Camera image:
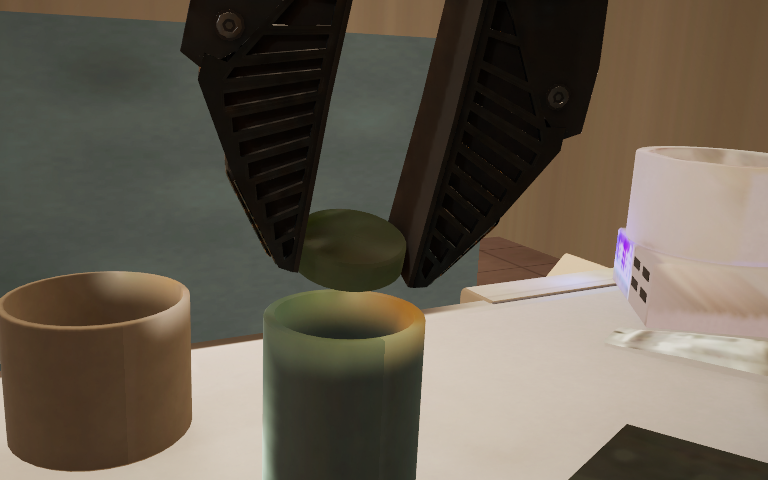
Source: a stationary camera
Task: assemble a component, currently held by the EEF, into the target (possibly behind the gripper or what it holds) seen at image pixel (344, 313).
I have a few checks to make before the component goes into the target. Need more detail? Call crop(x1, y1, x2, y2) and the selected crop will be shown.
crop(210, 150, 490, 430)
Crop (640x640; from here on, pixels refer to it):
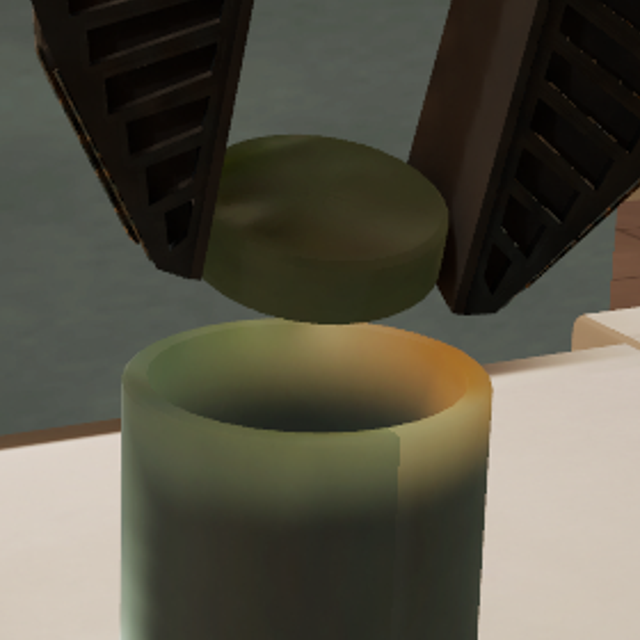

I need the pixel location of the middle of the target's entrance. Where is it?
(308, 373)

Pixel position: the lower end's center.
(312, 253)

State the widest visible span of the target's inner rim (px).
320

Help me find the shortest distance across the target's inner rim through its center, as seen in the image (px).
109

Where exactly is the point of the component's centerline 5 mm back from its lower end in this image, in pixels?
(318, 211)

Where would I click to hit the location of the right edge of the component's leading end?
(439, 267)

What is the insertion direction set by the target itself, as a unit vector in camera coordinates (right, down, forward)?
[-0.05, 0.97, 0.24]

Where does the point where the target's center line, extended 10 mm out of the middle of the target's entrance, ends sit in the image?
(311, 280)

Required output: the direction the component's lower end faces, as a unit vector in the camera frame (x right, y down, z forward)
[-0.15, 0.86, 0.49]

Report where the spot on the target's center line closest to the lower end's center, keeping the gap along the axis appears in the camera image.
(312, 254)

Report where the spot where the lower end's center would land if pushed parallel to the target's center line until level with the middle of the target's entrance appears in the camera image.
(308, 372)

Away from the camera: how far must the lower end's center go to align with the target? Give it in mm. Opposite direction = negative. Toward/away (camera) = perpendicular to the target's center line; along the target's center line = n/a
0

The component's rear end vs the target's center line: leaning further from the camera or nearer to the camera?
nearer

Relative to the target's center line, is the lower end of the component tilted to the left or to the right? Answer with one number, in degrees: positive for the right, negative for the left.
-5

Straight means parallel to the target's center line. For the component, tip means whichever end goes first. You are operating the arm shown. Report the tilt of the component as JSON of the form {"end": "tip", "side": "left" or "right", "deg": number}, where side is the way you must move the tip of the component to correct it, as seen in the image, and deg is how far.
{"end": "tip", "side": "right", "deg": 5}

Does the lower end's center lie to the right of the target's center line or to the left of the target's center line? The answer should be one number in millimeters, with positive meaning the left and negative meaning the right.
0
